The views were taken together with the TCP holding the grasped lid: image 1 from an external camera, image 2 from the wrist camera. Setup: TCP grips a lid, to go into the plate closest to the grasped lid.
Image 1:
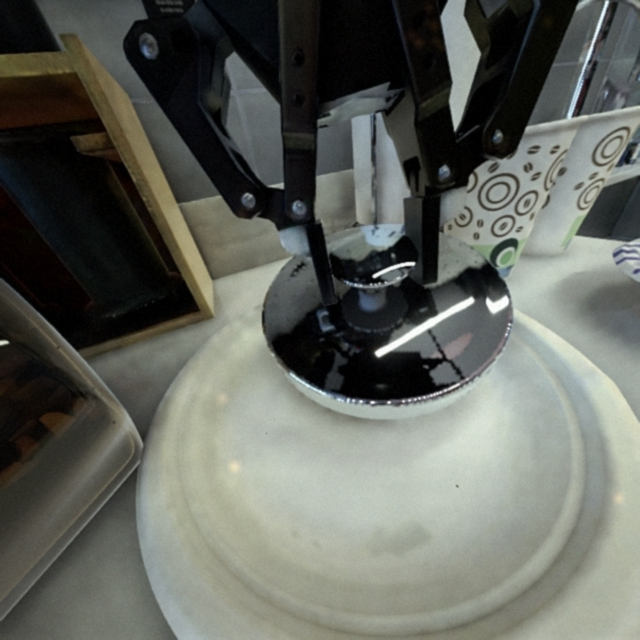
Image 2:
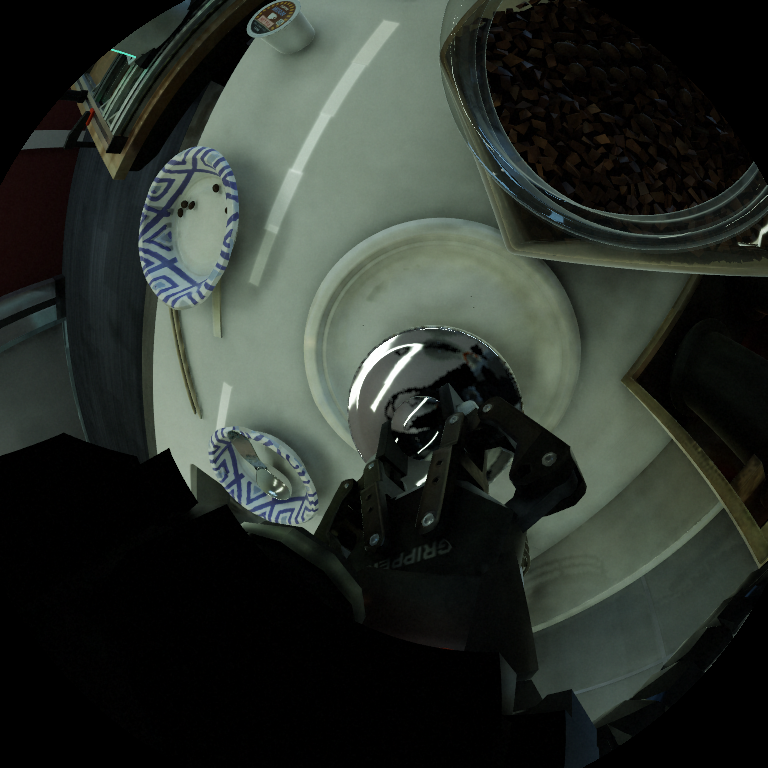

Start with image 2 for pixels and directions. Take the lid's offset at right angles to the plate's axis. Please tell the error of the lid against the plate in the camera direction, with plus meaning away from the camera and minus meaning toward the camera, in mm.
+25.8 mm

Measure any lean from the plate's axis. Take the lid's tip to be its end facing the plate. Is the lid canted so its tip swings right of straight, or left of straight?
Right

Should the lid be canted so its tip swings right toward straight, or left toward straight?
Left

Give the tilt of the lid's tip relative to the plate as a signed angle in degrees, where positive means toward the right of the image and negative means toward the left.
+9°

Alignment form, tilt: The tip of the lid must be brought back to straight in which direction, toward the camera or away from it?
The tip must be brought back 16° toward the camera.

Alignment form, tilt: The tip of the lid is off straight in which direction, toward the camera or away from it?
The tip is off straight by 16° away from the camera.

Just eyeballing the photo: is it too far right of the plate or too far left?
It's too far left.

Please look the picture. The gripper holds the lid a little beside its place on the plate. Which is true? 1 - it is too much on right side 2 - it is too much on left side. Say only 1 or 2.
2

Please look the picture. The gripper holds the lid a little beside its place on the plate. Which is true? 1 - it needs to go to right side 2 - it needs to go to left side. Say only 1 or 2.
1
